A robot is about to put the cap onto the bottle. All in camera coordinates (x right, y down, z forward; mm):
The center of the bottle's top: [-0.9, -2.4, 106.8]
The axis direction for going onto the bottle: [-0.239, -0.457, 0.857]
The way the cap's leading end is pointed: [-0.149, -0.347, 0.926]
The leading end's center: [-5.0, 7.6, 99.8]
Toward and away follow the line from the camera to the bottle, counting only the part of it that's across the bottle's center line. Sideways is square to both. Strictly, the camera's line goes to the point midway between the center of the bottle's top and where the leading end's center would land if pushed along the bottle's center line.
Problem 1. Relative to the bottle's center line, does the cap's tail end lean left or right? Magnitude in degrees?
left, 2°

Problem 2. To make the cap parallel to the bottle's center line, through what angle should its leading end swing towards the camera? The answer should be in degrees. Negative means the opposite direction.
9

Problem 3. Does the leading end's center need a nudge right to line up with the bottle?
yes

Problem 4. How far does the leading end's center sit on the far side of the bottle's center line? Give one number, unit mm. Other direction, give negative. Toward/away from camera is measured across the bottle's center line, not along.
3
